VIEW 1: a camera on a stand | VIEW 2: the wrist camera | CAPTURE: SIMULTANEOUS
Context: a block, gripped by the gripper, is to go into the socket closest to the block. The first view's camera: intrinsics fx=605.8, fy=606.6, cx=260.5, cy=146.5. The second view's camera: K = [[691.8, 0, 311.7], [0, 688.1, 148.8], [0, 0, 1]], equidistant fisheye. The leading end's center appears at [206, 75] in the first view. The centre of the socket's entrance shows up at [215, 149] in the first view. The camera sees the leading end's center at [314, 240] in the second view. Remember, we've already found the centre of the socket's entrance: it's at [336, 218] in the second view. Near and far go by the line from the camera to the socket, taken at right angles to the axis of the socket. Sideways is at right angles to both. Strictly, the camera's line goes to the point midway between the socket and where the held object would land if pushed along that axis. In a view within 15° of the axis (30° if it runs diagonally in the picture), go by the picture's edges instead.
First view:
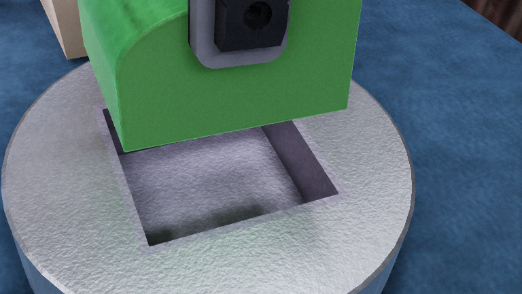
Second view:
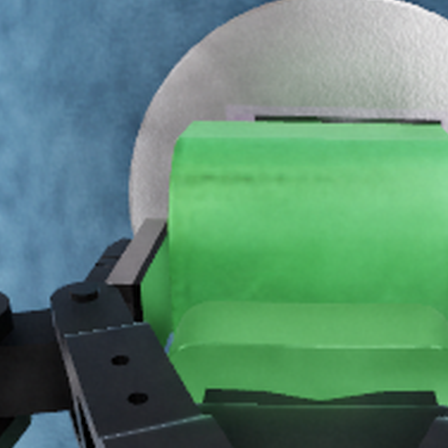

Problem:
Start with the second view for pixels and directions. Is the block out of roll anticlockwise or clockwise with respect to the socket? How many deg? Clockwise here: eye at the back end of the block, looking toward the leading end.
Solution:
Clockwise, 1°
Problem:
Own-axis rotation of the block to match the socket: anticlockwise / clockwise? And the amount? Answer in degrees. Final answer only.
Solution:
Anticlockwise, 1°
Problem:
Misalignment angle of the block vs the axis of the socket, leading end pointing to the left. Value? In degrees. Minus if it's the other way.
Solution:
9
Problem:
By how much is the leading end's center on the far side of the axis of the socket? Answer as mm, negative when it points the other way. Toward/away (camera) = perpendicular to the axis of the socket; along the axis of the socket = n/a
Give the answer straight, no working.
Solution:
-3
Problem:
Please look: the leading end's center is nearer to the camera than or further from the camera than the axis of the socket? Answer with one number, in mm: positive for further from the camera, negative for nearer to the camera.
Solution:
-3
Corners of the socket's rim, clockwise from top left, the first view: [101, 109], [264, 77], [339, 193], [149, 246]
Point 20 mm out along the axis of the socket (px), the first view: [216, 105]
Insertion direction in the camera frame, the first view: [-0.08, 0.71, 0.70]
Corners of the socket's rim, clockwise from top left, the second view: [234, 114], [444, 119], [434, 317], [239, 304]
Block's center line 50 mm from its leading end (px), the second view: [315, 327]
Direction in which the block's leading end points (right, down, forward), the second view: [0.00, -0.22, 0.98]
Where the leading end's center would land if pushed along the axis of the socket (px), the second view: [332, 205]
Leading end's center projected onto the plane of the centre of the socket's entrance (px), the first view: [204, 154]
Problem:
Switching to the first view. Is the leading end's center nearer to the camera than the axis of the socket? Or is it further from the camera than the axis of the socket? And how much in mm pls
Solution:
Nearer, 3 mm
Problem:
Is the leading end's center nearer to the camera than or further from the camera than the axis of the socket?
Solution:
Nearer
